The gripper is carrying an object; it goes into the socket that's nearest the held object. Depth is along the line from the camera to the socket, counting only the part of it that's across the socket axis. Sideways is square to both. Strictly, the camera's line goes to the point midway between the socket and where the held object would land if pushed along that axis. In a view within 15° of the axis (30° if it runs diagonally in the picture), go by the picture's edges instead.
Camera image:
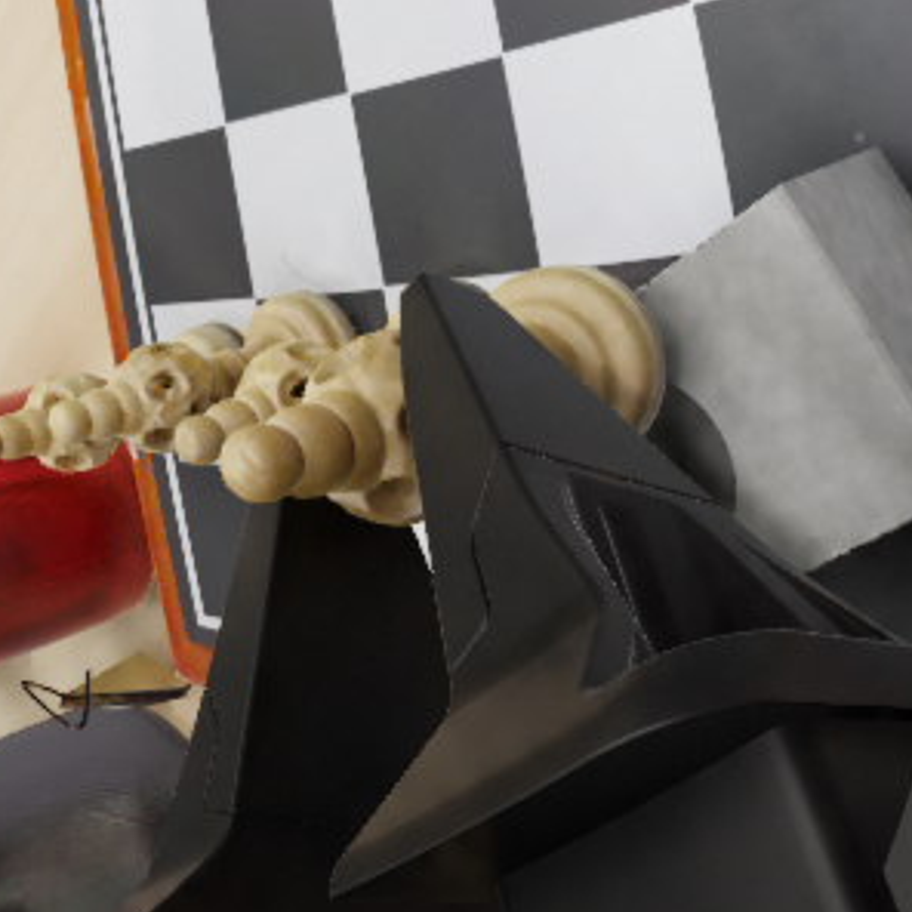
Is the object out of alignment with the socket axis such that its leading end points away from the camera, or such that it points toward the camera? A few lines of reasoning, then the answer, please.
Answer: Leading end at [578, 362]
50 mm back along its center line: [353, 444]
If it were straight, that would be at [316, 474]
The difference has a component of 42.6 px toward the camera
At about 6.2 px/mm, that's 42.6 / 6.2 = 6.9 mm
Its back end leans asin(6.9 / 50) = 8° that way, so its leading end points away from the camera
Answer: Away
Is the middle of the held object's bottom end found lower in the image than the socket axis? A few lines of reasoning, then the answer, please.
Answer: Leading end at [578, 362], socket at [637, 476]
Gap along the axis ≈ 3.7 mm
Pushed straight in, it lands at [593, 355]
Its miss has a component of 127.5 px up in the image
Scale that way ≈ 7.02 px/mm
Offset = 127.5 / 7.02 = 18.2 mm
Answer: No
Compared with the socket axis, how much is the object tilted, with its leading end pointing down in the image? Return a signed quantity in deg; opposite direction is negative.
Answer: 1
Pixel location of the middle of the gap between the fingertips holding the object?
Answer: [377, 369]
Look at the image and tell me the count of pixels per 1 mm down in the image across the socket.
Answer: 7.0
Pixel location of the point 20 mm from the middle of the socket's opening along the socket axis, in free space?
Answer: [556, 526]
